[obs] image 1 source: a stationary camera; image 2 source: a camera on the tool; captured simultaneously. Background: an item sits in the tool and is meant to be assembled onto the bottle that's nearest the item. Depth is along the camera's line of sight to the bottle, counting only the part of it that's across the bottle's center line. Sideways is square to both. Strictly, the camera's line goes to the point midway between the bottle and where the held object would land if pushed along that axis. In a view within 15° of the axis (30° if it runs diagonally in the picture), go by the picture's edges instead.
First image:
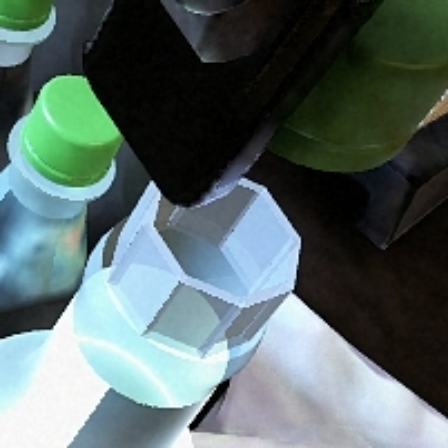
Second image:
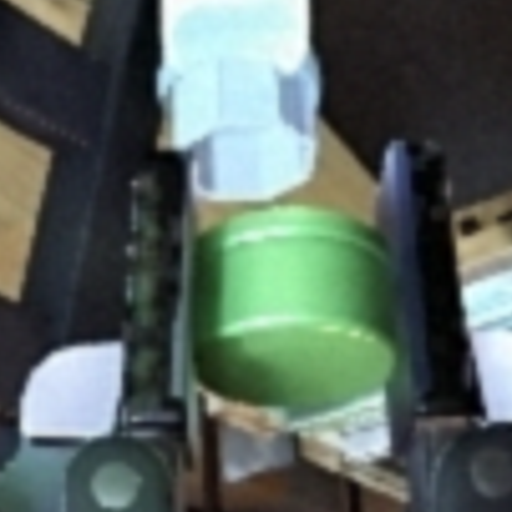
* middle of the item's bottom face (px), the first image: (305, 75)
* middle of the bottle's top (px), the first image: (224, 231)
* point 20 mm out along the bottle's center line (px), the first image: (300, 124)
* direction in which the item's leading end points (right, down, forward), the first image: [-0.33, 0.43, 0.84]
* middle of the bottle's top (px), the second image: (244, 162)
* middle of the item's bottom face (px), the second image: (289, 263)
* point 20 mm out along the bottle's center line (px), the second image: (252, 277)
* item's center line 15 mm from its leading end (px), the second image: (292, 364)
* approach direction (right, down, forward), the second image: [-0.09, -0.77, 0.64]
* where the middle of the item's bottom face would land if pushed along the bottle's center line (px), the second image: (278, 140)
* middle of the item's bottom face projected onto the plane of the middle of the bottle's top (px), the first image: (227, 190)
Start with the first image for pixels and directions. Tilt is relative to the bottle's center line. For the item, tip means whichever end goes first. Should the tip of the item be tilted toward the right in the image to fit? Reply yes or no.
no
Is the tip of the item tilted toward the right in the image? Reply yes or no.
yes
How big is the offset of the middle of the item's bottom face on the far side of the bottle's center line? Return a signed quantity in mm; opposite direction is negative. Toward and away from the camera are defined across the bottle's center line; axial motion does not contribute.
+7
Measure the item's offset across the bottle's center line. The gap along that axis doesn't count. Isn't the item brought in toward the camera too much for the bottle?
No
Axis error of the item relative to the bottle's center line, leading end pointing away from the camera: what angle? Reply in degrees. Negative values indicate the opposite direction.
+3
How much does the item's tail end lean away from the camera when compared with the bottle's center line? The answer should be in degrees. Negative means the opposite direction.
-3
